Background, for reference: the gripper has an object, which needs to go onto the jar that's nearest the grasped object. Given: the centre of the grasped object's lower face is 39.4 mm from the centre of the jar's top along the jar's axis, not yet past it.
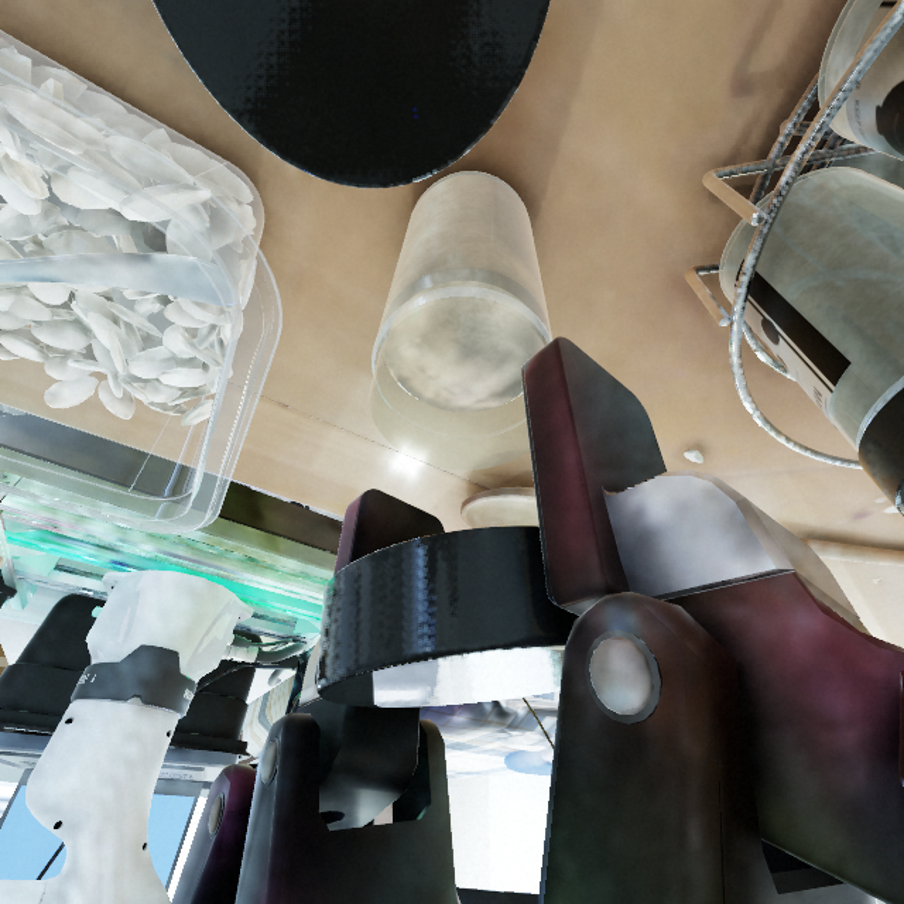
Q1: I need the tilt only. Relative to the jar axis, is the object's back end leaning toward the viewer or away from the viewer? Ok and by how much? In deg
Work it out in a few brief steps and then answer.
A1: If it were straight, the object would be seen about 66° from end-on
It's seen about 73° from end-on
Its back end leans 73 - 66 = 7° away from the viewer, so its leading end points toward the viewer
So: 7° away
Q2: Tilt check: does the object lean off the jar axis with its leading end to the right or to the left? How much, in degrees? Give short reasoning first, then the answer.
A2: Leading end at (476, 591)
10 mm back along its center line: (485, 663)
If it were straight, that would be at (476, 661)
The difference has a component of 9.5 px to the right
At about 7.35 px/mm, that's 9.5 / 7.35 = 1.3 mm
Its back end leans asin(1.3 / 10) = 7° that way, so its leading end points to the left
So: 7° left
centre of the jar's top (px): (461, 412)
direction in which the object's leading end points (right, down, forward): [-0.09, -0.81, 0.58]
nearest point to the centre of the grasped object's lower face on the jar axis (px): (455, 589)
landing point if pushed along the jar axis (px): (477, 413)
